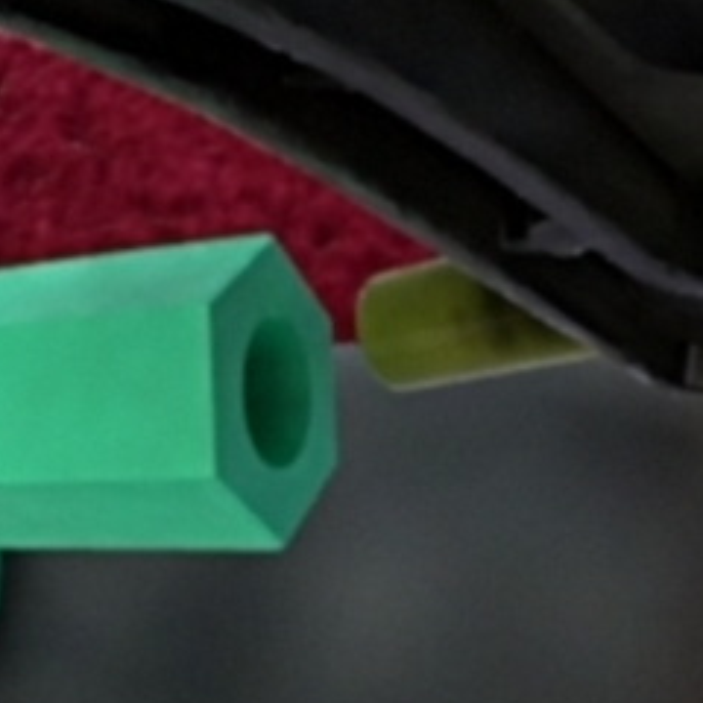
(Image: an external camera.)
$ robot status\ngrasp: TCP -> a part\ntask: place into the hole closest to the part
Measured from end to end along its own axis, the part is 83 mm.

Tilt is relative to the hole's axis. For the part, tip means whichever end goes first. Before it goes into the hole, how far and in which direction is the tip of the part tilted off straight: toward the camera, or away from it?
12° away from the camera

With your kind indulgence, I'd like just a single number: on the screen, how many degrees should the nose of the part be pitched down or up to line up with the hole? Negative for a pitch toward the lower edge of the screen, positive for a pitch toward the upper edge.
+7°

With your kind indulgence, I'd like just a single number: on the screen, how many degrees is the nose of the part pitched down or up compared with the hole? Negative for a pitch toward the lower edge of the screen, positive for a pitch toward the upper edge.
-7°

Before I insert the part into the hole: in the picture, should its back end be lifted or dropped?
Dropped

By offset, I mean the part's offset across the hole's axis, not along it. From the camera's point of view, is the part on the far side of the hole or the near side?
The far side

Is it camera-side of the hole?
No.

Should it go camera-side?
Yes.

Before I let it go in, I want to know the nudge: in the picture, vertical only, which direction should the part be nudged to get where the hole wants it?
Down

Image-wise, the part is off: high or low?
High
